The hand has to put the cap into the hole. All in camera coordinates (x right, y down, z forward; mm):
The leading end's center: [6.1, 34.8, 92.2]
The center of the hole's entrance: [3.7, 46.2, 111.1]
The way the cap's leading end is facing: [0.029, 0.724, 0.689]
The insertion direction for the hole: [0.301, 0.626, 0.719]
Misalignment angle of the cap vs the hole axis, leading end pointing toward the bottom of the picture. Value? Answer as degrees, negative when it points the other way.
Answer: +5
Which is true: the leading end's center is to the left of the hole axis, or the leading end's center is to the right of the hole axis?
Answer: right
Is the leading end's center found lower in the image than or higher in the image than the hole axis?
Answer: lower
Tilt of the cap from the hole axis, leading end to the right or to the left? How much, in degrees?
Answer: left, 16 deg
